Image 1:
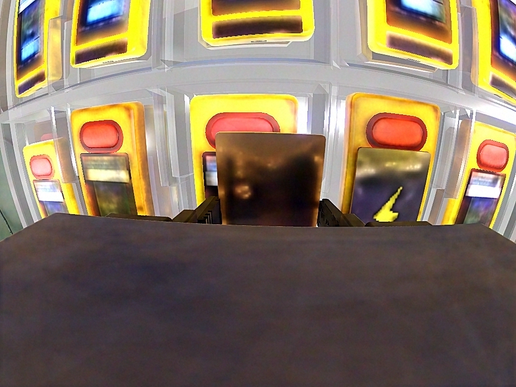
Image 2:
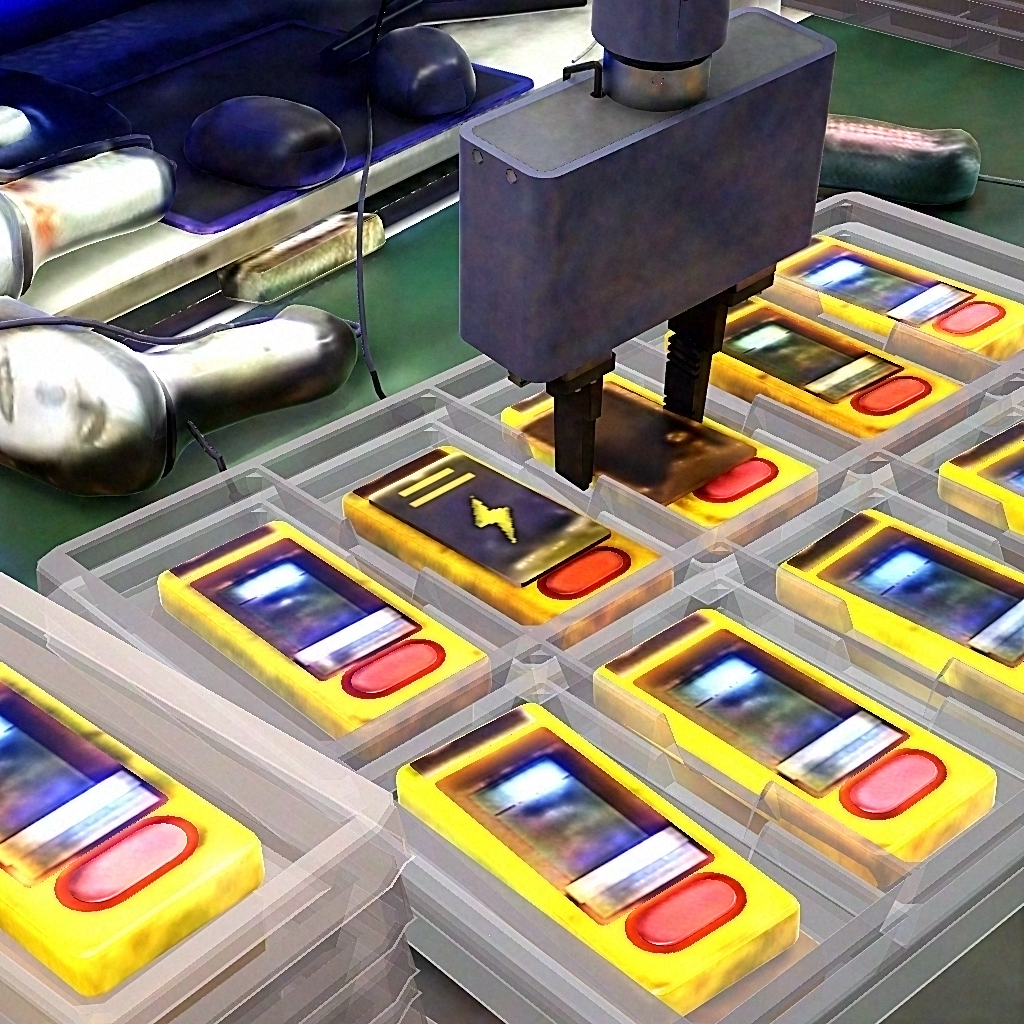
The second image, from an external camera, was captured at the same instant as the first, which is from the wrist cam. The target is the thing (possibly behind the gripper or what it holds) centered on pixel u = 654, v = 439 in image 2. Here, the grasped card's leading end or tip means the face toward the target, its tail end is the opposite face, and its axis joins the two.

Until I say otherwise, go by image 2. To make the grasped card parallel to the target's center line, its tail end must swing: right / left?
Right
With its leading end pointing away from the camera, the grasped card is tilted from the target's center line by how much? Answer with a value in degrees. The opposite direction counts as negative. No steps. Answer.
0
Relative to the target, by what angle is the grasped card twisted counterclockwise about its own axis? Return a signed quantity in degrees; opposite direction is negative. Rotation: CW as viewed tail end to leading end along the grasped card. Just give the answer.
0
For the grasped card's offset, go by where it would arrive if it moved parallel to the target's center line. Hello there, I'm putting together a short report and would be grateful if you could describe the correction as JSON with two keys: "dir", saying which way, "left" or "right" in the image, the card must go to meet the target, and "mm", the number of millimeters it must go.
{"dir": "right", "mm": 9.1}
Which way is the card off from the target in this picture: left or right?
left
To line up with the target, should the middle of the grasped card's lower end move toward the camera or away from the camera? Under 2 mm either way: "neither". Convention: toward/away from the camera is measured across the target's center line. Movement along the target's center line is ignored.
Away
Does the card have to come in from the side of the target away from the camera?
No
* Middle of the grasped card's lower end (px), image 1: x=268, y=210
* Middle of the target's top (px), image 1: x=243, y=209
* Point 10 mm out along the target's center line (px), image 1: x=240, y=217
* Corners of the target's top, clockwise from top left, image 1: x=187, y=96, x=299, y=95, x=285, y=290, x=206, y=284
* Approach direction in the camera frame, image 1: [0.09, -0.39, 0.92]
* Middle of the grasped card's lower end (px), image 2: x=631, y=443
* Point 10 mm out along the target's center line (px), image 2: x=654, y=417
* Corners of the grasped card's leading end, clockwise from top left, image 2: x=508, y=434, x=605, y=385, x=759, y=453, x=661, y=509
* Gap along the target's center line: 5.3 mm
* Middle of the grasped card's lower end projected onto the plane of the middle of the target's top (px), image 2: x=632, y=455
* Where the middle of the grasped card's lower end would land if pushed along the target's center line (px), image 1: x=269, y=206
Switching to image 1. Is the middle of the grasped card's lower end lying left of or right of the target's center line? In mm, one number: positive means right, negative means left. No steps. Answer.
14.4
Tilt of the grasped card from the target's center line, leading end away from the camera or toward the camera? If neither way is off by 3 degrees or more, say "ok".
ok
